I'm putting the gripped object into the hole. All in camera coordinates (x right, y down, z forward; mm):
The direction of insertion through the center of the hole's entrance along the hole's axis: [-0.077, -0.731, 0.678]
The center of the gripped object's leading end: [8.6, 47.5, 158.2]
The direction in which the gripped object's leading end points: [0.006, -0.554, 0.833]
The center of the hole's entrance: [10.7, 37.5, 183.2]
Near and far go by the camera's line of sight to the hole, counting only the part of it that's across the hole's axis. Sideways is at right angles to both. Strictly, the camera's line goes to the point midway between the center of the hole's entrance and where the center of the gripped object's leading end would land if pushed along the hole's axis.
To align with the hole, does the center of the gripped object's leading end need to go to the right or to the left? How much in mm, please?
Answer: 2.8 mm right

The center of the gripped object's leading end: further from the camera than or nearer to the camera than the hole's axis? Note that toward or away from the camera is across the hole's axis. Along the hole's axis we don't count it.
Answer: Nearer

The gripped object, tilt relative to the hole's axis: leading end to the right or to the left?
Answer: Right

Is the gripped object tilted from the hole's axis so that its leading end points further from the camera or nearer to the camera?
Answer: Further
